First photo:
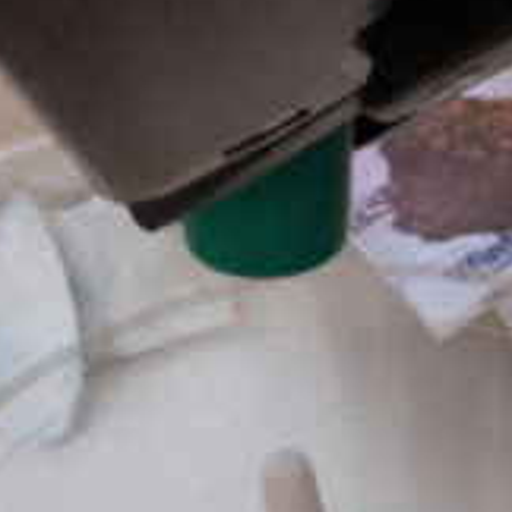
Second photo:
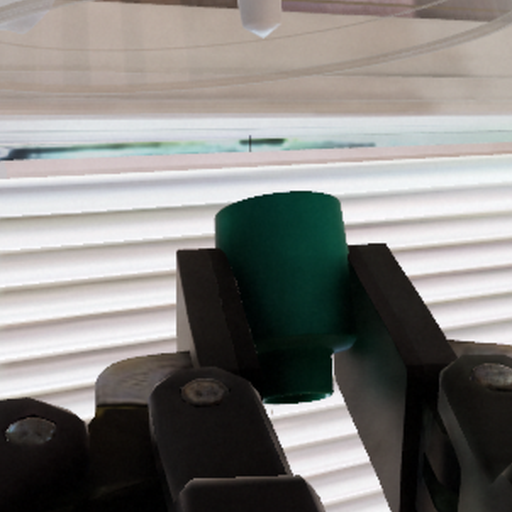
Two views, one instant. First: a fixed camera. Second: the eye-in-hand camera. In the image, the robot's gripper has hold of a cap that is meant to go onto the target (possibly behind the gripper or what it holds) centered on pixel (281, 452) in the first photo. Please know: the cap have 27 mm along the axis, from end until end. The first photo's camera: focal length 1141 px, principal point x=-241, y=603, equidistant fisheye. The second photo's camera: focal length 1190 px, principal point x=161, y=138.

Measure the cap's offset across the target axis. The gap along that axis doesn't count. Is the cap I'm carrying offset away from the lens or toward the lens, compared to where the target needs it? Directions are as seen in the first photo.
It's offset toward the lens.
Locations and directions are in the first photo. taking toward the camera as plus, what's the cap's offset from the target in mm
+3 mm
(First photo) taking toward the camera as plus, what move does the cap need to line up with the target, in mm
-3 mm
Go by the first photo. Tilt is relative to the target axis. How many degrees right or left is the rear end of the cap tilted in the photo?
11° right.
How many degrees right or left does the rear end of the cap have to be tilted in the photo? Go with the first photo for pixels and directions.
11° left.
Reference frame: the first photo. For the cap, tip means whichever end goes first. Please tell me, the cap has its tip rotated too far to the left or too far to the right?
Too far to the left.
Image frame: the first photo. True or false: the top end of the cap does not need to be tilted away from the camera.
False
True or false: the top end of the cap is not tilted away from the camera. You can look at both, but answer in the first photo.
True
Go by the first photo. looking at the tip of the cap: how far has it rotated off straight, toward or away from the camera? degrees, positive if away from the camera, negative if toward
+11°
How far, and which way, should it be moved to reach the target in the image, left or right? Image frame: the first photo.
4 mm left
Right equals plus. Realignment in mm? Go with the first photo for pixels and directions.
-4 mm
